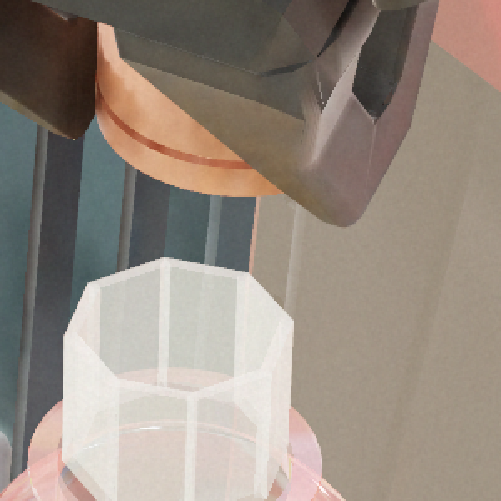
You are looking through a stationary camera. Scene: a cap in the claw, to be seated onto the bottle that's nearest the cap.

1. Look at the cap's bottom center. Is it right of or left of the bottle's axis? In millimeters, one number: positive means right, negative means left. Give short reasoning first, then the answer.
Bottom at [240, 108], bottle at [179, 328]
Gap along the axis ≈ 33.3 mm
Pushed straight on, it lands at [231, 360]
Its miss has a component of 53.1 px right
Scale that way ≈ 9.49 px/mm
Offset = 53.1 / 9.49 = 5.6 mm
So: +5.6
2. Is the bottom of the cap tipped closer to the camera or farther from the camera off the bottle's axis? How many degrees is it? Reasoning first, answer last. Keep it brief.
Bottom at [240, 108]
10 mm back along its center line: [242, 28]
If it were straight, that would be at [243, 29]
The difference has a component of 0.1 px farther from the camera
At about 5.87 px/mm, that's 0.1 / 5.87 = 0.0 mm
Its upper end leans asin(0.0 / 10) = 0° that way
So: 0°
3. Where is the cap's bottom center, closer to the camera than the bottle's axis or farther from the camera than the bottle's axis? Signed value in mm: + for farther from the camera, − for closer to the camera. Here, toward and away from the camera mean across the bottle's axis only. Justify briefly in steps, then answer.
Bottom at [240, 108], bottle at [179, 328]
Gap along the axis ≈ 33.3 mm
Pushed straight on, it lands at [231, 360]
Its miss has a component of 30.7 px closer to the camera
Scale that way ≈ 5.97 px/mm
Offset = 30.7 / 5.97 = 5.1 mm
So: -5.1
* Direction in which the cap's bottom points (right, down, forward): [-0.02, 0.77, 0.64]
